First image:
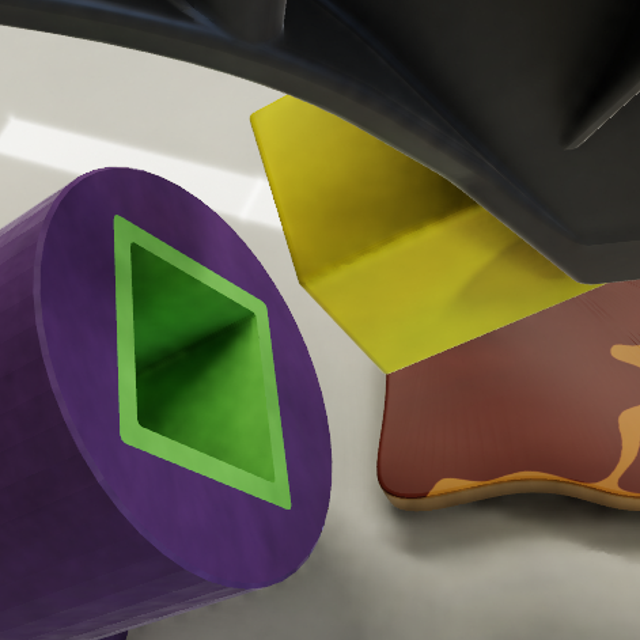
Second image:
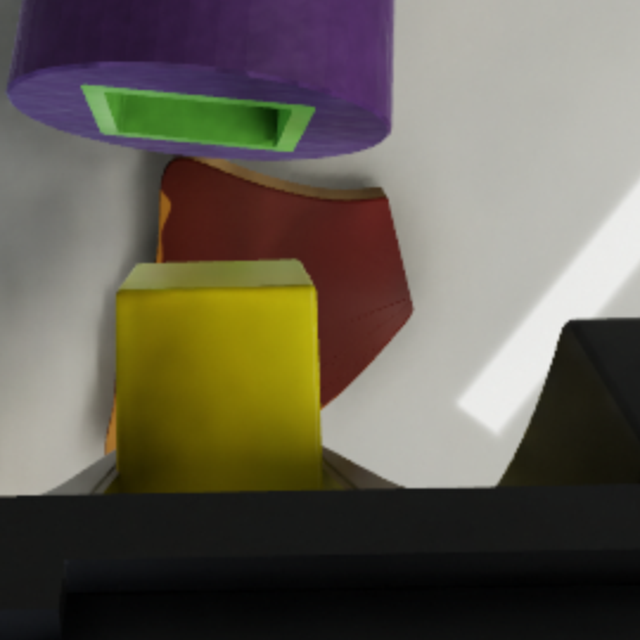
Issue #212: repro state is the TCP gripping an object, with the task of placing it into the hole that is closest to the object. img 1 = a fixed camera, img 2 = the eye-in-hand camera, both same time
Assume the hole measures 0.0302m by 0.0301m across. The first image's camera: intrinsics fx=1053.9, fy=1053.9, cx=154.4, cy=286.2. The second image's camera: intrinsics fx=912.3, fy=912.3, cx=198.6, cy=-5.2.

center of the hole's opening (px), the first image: (203, 363)
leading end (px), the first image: (316, 247)
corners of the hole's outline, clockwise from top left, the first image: (130, 240), (255, 313), (275, 484), (137, 425)
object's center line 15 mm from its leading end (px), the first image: (418, 198)
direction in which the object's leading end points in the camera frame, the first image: [-0.84, 0.42, 0.34]
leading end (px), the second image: (216, 273)
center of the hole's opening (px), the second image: (197, 121)
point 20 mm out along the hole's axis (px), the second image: (185, 239)
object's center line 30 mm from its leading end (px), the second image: (222, 474)
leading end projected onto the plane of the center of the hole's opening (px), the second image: (229, 118)
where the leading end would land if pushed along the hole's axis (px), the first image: (178, 319)

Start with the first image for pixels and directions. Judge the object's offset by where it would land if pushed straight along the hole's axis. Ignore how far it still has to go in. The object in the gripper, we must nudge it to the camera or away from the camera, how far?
Away from the camera, 0.8 mm.

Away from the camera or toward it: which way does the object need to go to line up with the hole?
away

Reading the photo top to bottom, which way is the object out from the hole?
Toward the top

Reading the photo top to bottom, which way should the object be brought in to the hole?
Toward the bottom

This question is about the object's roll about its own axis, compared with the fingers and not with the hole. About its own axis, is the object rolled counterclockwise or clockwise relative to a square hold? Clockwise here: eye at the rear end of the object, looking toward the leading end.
counterclockwise

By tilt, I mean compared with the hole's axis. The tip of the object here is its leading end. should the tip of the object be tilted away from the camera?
yes

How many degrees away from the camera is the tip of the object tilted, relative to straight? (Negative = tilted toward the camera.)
-14°
